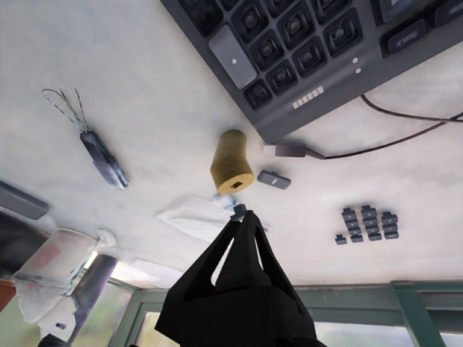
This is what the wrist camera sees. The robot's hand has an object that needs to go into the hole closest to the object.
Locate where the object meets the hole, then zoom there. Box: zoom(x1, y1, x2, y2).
zoom(170, 150, 270, 250)
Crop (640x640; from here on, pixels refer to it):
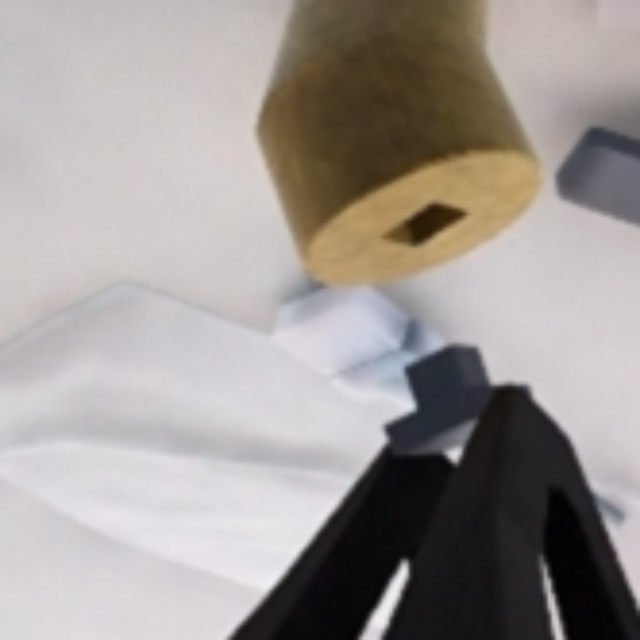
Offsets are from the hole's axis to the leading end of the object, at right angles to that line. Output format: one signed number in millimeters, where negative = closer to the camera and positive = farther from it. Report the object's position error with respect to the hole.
15.4
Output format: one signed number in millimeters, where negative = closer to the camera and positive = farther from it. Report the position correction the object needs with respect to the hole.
-15.4
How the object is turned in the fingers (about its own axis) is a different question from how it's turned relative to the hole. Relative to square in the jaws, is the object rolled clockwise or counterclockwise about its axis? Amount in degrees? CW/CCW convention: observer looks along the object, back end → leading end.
Hard to tell from this view: somewhere between 17 deg clockwise and 14 deg counterclockwise. I'd look again from closer, or from another side.
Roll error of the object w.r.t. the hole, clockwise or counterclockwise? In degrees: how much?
Can't tell exactly from this view: probably between 15 deg clockwise and 15 deg counterclockwise. I'd look again from closer, or from another side.
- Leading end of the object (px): (440, 356)
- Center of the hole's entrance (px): (425, 225)
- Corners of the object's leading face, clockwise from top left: (400, 367), (450, 344), (479, 345), (431, 368)
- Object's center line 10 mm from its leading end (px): (464, 424)
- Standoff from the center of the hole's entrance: 13.3 mm
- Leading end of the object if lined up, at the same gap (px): (462, 313)
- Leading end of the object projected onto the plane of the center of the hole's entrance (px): (407, 274)
